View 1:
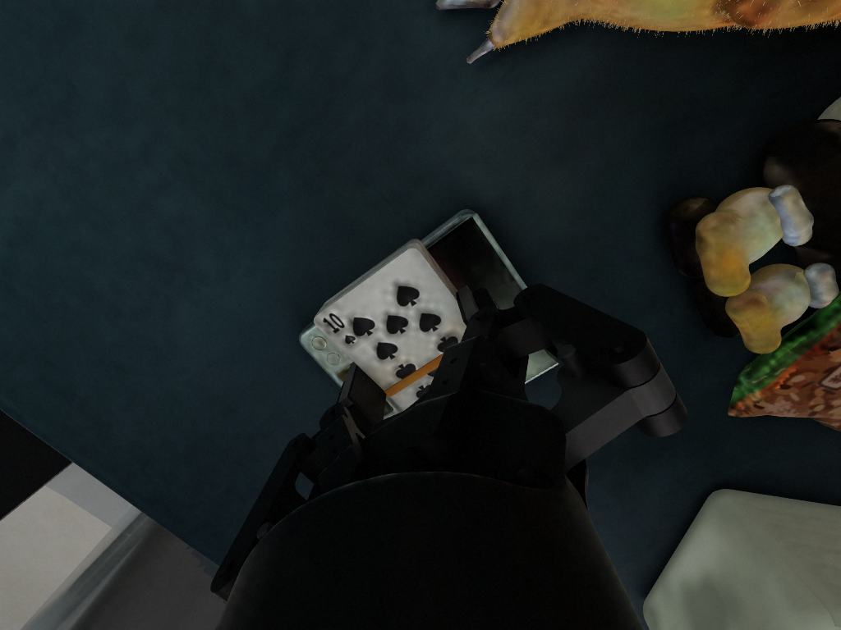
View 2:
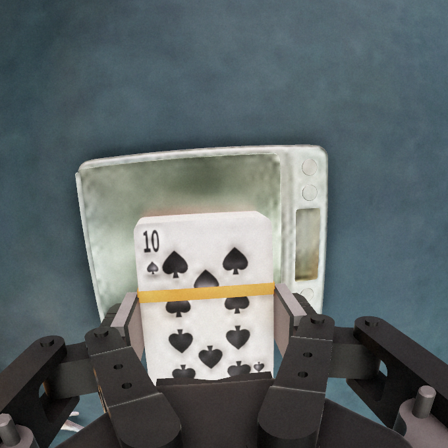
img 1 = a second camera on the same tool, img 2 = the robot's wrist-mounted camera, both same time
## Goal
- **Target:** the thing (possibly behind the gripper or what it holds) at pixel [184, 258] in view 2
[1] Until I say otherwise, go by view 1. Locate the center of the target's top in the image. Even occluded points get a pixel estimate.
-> [451, 337]
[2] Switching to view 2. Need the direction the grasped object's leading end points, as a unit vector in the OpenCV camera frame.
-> [-0.04, -0.16, 0.99]
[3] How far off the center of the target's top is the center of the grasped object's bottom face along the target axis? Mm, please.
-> 16.3 mm
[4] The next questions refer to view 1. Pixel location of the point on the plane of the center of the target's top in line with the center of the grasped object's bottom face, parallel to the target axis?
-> [420, 320]
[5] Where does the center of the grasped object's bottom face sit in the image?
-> [419, 332]
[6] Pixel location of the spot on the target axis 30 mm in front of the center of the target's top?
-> [454, 362]
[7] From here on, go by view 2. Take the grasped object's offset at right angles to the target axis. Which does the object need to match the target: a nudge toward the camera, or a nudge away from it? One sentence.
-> It needs a nudge toward the camera.
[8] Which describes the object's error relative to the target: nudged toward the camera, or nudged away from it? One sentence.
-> It's nudged away from the camera.
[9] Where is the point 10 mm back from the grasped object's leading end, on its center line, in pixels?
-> [205, 311]
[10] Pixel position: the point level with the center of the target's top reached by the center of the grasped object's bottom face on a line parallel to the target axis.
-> [203, 290]
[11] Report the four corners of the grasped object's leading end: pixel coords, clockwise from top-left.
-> [135, 217], [263, 210], [266, 379], [152, 387]
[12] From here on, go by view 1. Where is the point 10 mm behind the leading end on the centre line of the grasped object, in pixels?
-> [421, 342]
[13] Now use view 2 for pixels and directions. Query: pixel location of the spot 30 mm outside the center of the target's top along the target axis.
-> [184, 281]
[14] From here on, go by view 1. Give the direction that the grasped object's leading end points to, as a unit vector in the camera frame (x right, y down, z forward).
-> [-0.09, -0.48, 0.87]
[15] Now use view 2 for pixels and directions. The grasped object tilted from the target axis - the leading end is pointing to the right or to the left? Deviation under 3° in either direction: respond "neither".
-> neither
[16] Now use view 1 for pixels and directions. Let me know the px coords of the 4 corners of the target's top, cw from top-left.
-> [330, 321], [475, 214], [571, 354], [431, 436]
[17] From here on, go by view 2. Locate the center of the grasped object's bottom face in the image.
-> [204, 304]
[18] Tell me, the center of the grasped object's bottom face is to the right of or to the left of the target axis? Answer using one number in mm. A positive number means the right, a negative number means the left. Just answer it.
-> 8.4
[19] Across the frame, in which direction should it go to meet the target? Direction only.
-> left
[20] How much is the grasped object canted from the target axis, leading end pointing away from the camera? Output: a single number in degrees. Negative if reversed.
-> 11
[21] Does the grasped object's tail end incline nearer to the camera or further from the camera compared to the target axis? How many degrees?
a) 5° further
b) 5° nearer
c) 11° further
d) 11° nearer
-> d
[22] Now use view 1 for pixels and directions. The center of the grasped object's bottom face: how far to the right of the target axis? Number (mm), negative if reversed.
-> -17.0
